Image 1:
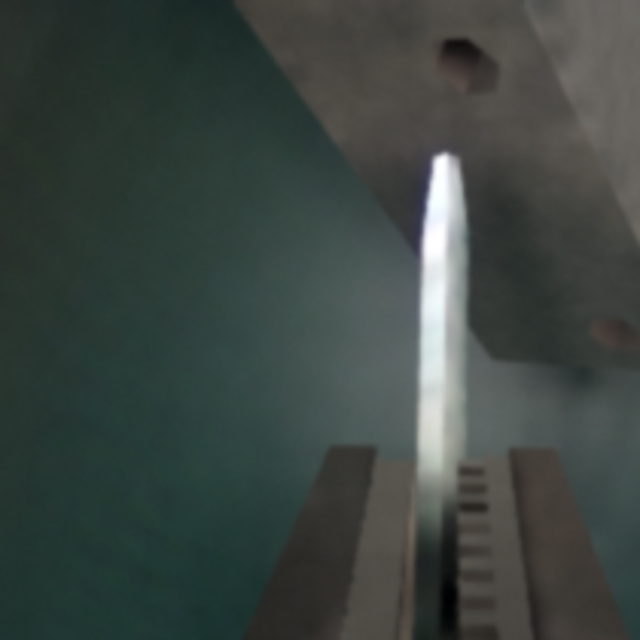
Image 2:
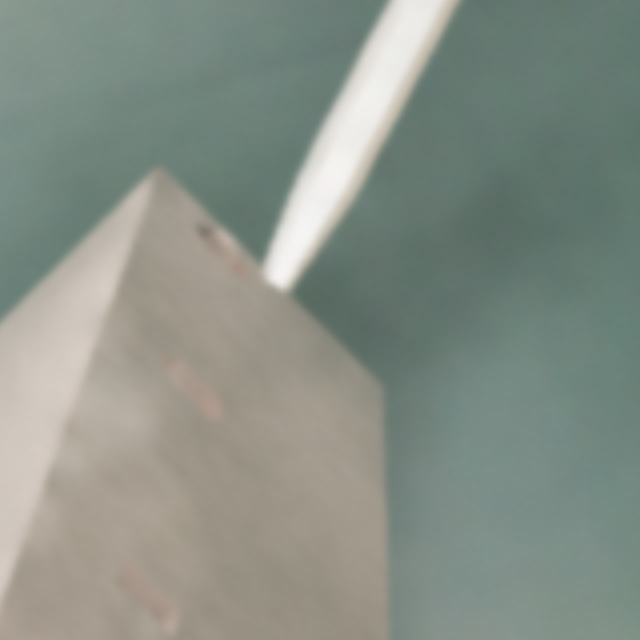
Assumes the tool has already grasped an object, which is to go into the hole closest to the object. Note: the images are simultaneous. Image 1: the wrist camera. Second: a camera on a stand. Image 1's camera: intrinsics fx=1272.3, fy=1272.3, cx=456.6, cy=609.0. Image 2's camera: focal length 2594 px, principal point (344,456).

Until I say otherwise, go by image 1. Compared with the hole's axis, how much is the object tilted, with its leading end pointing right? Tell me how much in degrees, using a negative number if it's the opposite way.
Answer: -17.8

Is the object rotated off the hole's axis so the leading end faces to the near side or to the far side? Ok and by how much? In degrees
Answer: Far side, 6.3°

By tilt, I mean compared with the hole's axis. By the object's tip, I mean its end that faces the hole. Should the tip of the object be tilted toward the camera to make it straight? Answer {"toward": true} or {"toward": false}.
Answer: {"toward": true}

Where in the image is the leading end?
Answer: (446,161)

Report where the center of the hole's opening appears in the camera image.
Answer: (465,67)

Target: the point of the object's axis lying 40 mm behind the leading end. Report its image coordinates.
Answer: (439,594)

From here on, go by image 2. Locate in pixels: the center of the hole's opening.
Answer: (194,388)

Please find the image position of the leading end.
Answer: (275,282)

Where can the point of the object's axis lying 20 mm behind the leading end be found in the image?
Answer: (404,37)

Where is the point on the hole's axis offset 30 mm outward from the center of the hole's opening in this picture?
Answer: (490,105)

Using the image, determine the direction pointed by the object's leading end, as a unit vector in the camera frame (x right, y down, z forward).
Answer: [-0.47, 0.87, 0.16]

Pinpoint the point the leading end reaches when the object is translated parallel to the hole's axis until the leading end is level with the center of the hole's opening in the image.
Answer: (181,372)

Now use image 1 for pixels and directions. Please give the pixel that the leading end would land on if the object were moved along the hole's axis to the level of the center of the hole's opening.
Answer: (482,74)
